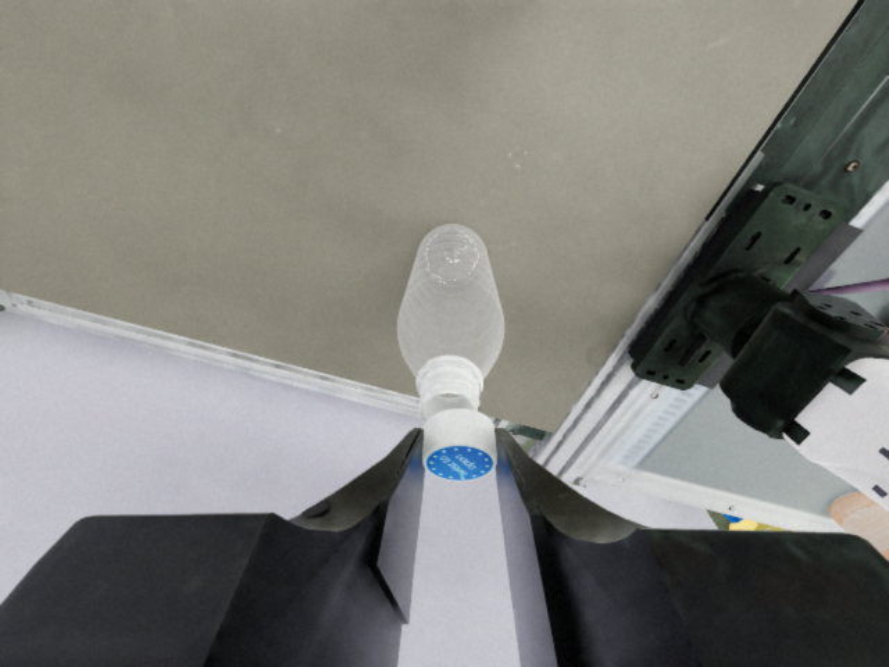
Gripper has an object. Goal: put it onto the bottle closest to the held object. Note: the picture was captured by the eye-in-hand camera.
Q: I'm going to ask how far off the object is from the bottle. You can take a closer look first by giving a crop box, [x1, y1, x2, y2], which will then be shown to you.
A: [370, 350, 530, 510]
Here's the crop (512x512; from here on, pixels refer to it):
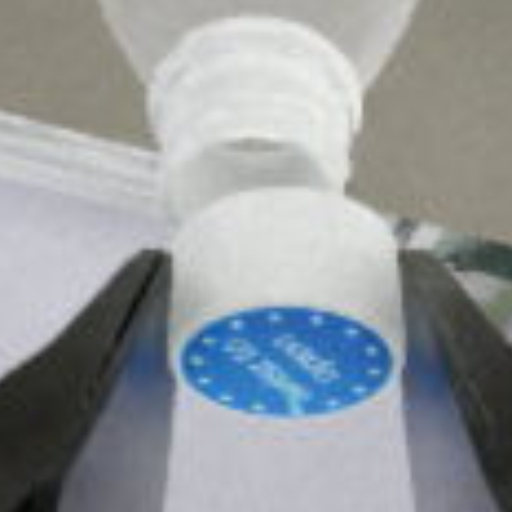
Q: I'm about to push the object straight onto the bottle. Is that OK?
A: No. Tilt the object's tail end 9° to the near side, pivoting on its leading end. Move the object 4.5 mm left and 5.3 mm to the near side. Then slide it straight on.
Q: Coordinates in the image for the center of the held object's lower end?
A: (285, 257)
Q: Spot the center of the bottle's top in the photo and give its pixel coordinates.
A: (252, 202)
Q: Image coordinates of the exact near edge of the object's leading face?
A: (287, 186)
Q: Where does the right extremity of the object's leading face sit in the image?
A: (398, 258)
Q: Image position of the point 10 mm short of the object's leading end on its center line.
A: (285, 325)
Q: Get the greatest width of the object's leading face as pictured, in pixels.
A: 226
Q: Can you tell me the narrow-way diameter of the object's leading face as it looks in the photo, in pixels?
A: 132
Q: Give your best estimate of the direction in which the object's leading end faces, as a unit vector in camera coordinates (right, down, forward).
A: [0.02, -0.65, 0.76]
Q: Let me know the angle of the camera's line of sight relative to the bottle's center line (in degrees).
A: 44
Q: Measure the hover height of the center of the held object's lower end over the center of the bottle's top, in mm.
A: 4.7
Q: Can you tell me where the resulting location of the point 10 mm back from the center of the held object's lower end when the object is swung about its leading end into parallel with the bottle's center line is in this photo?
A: (285, 317)
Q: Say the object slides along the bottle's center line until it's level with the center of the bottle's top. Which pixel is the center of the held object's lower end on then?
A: (284, 231)
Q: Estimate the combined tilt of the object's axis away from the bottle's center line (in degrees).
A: 9
